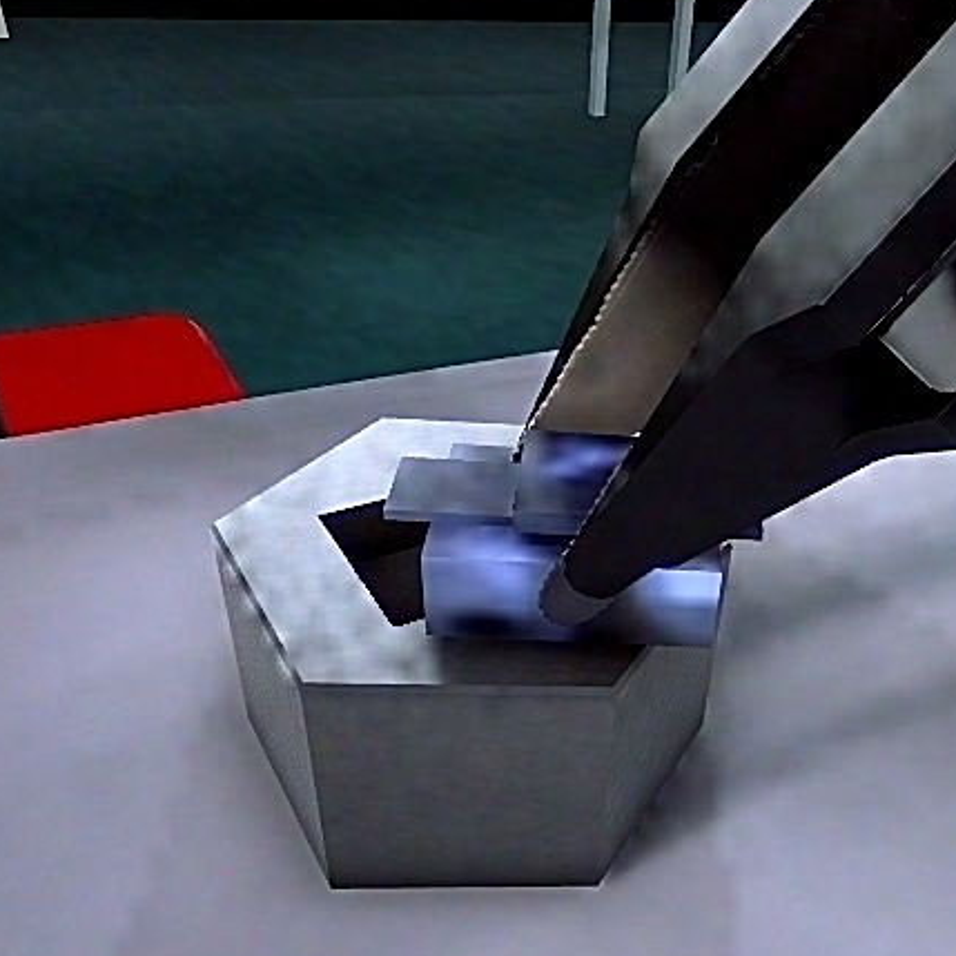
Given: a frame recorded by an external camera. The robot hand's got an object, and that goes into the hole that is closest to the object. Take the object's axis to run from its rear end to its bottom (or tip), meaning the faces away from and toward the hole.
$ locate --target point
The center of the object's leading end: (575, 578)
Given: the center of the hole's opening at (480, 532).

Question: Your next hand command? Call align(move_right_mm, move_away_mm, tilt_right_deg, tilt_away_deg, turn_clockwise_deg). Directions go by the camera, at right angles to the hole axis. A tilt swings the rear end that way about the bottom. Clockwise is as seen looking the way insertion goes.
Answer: align(-9.6, 7.9, 1, 0, -33)
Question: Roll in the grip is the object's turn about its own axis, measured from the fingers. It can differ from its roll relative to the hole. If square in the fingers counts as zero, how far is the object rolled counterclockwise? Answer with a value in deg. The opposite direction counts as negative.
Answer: -17
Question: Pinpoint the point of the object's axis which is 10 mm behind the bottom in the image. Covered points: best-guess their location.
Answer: (579, 493)
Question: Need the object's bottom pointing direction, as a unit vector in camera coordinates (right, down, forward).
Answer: [-0.10, 0.80, 0.59]
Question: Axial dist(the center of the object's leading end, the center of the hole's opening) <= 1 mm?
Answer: Yes
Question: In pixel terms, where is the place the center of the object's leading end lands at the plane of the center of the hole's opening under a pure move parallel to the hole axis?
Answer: (575, 581)
